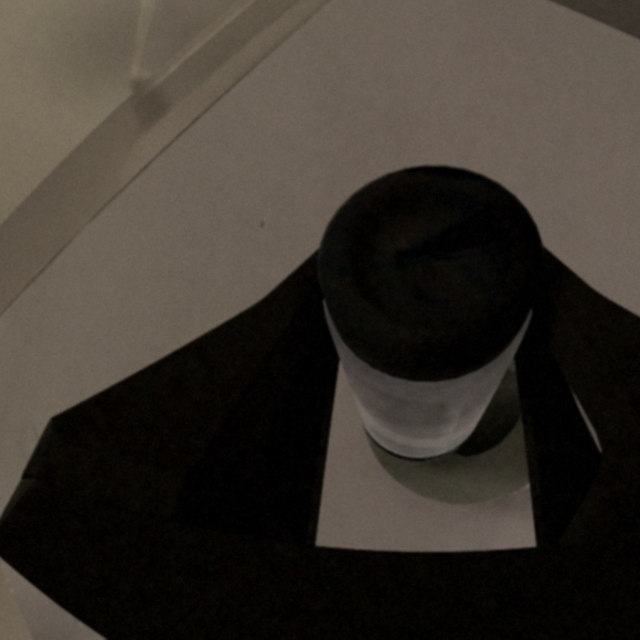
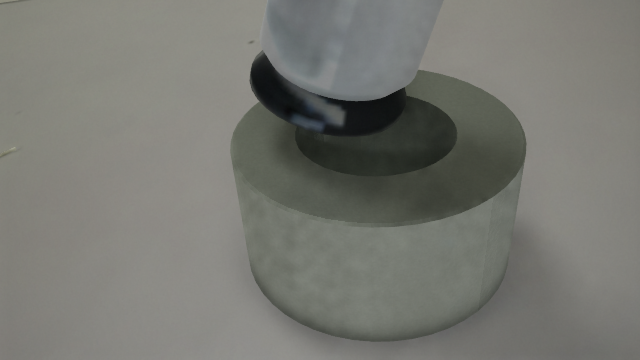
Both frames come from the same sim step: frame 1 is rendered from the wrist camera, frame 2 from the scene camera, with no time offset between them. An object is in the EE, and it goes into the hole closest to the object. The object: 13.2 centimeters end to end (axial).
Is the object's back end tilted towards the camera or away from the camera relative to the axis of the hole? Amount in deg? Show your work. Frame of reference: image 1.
Leading end at (420, 406)
50 mm back along its center line: (415, 375)
If it were straight, that would be at (369, 385)
The difference has a component of 34.3 px towards the camera
At about 3.27 px/mm, that's 34.3 / 3.27 = 10.5 mm
Its back end leans asin(10.5 / 50) = 12° that way, so its leading end points away from the camera
Final answer: towards, 12 deg
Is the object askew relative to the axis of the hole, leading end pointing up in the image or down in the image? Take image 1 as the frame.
down
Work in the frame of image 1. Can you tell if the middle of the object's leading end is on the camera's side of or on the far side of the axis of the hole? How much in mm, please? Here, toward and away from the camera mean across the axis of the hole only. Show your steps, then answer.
Image 1: leading end at (420, 406), hole at (463, 401)
Image 2: leading end at (327, 89), hole at (375, 130)
Let g be the gap along the axis, d the offset away from image 1's camera, and s the offset downward in image 1
s ≈ 8.2 mm
In image 1 it looks 12.7 mm out along the axis: 0.25 g + 0.97 d - 0.07 s = 12.7
In image 2 it looks 11.8 mm out along the axis: 0.85 g + 0.42 d - 0.32 s = 11.8
Solving: g = 11.7 mm, d = 10.7 mm
Final answer: far side, 10.7 mm
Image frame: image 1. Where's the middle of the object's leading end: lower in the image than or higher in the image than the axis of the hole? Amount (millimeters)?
lower, 8.2 mm
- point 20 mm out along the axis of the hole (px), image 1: (450, 395)
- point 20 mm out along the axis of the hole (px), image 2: (374, 66)
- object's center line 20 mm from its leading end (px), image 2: (343, 24)
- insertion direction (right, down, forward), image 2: [0.06, 0.80, 0.59]
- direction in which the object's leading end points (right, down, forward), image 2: [-0.20, 0.74, 0.64]
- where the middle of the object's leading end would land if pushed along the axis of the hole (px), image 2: (329, 124)
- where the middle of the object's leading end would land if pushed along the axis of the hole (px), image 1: (429, 409)
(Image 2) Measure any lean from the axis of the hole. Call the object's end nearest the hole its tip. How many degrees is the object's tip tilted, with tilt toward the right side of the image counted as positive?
-15°
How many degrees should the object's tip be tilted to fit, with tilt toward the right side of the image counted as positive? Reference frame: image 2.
15°
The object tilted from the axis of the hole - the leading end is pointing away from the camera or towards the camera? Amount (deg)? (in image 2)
away, 5 deg
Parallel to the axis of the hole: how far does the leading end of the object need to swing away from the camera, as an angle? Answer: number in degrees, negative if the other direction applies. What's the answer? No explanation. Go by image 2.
-5
